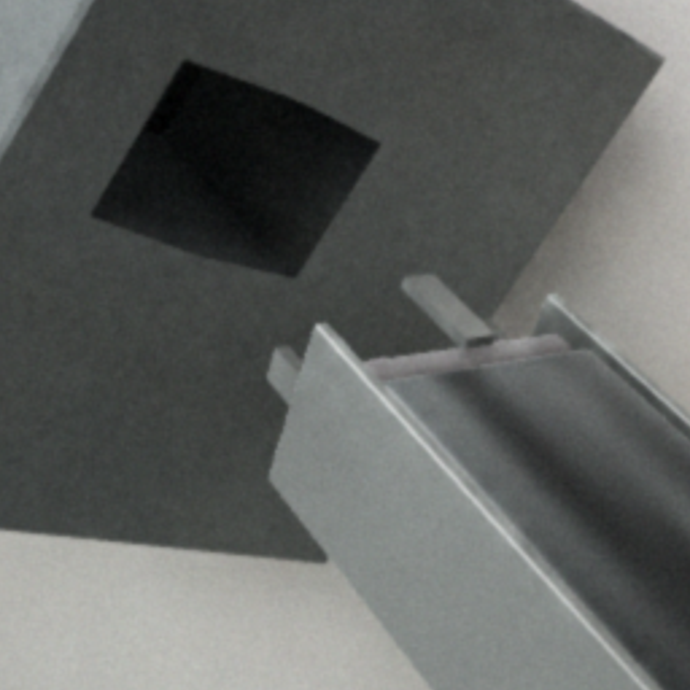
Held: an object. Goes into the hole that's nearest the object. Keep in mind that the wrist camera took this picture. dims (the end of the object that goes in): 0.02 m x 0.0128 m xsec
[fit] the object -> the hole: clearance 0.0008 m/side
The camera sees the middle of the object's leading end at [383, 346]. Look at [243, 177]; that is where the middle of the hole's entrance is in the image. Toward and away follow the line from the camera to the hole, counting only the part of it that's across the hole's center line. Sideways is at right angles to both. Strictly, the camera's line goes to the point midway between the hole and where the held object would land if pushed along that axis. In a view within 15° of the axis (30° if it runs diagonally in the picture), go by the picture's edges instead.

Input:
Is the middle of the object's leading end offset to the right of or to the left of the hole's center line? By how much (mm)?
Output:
1.2 mm left

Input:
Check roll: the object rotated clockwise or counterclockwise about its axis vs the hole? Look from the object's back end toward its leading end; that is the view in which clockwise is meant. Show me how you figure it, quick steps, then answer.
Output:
Across its leading end, its midline runs from [358, 422] to [409, 267]
Matched to the hole, that would run from [333, 422] to [434, 269]
So it's rolled about 21° counterclockwise
So: Counterclockwise

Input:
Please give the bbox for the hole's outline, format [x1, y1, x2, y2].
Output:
[85, 53, 385, 283]

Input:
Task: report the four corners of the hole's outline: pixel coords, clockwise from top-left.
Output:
[187, 53], [385, 138], [292, 283], [85, 221]

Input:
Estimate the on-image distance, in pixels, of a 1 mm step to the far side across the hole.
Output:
9.4

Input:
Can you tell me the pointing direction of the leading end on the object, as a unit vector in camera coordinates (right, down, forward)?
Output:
[-0.55, -0.51, 0.66]

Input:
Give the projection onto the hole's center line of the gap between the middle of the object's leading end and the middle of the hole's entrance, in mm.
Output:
21.0

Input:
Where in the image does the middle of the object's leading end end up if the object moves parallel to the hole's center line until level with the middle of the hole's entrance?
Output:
[233, 189]
